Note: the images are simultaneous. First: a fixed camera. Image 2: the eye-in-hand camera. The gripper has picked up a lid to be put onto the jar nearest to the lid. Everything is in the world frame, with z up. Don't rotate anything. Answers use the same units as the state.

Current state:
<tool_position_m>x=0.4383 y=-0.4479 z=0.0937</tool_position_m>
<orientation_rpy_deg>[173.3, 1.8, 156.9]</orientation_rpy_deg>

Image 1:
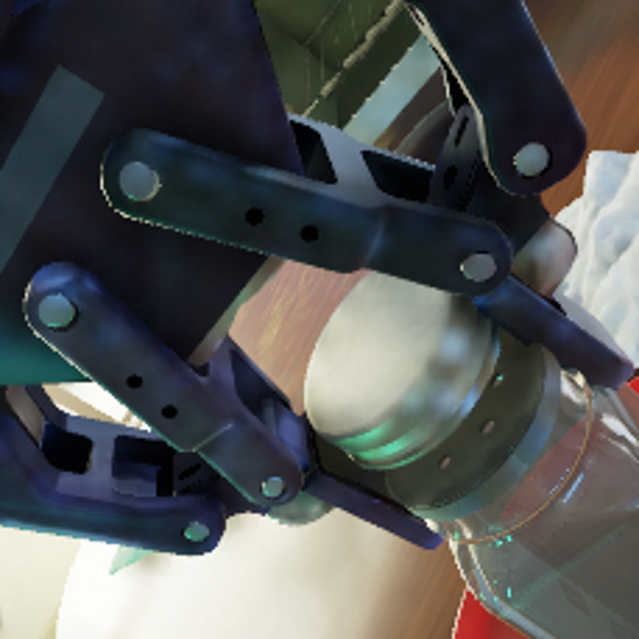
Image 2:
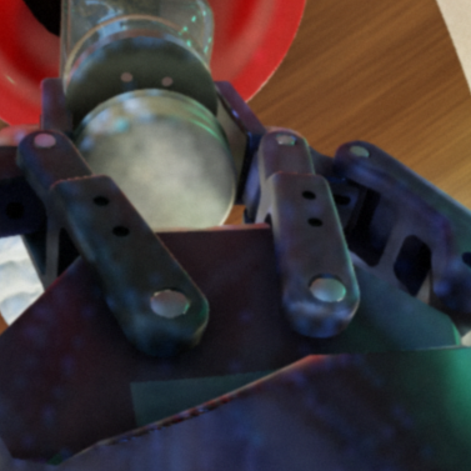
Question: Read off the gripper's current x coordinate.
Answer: 0.4383
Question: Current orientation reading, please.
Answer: [173.3, 1.8, 156.9]
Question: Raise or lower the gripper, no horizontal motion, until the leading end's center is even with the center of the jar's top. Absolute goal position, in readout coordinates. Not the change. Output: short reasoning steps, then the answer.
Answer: Now at x=0.4383 y=-0.4479 z=0.0937
Move by x=0.0000 y=0.0000 z=-0.0049
x: 0.4383 + 0.0000 = 0.4383
y: -0.4479 + 0.0000 = -0.4479
z: 0.0937 - 0.0049 = 0.0888
=> x=0.4383 y=-0.4479 z=0.0888
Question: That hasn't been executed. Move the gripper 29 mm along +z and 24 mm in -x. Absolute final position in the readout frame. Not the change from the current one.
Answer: x=0.4143 y=-0.4479 z=0.1227
